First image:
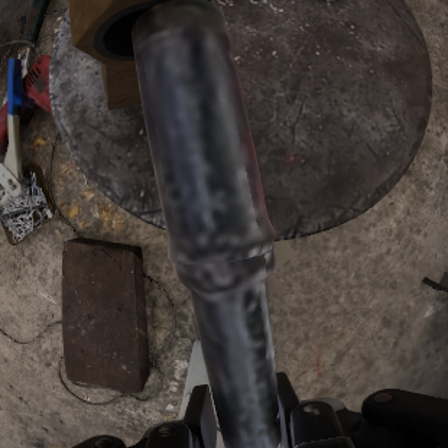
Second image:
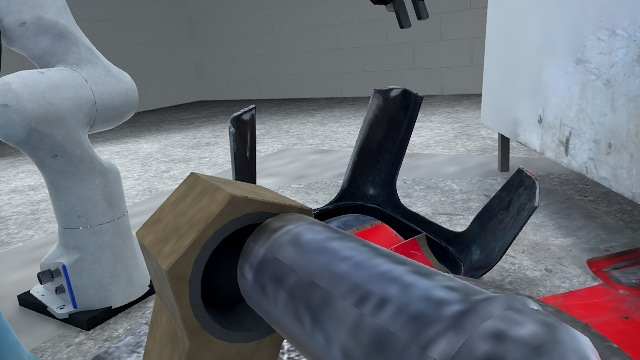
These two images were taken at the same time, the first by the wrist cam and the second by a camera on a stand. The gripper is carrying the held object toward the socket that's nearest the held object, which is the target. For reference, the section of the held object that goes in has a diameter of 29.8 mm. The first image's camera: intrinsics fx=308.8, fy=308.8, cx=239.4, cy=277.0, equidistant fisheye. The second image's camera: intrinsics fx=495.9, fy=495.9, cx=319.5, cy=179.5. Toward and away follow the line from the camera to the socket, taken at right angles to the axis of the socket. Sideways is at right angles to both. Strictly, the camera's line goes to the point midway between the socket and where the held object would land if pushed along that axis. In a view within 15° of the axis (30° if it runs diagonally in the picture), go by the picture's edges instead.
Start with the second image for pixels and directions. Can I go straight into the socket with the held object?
Not yet. Swing the held object's back end 2.4 degrees away from the camera, pivoting on its leading end. Move the held object 8.0 mm down in the image and 4.9 mm towards the camera. Then push it straight in.
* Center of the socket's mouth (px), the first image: (150, 33)
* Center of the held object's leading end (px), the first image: (178, 26)
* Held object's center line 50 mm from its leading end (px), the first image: (208, 169)
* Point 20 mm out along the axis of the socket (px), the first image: (160, 84)
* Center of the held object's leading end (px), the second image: (286, 265)
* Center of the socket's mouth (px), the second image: (255, 278)
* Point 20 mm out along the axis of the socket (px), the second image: (289, 307)
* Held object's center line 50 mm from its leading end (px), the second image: (402, 338)
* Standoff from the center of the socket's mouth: 1.2 mm
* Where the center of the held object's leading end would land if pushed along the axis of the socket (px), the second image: (284, 263)
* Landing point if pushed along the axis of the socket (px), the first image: (177, 23)
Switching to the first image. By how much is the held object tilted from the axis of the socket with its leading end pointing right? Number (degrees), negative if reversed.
+1.0
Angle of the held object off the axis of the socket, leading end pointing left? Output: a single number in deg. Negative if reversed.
-1.0
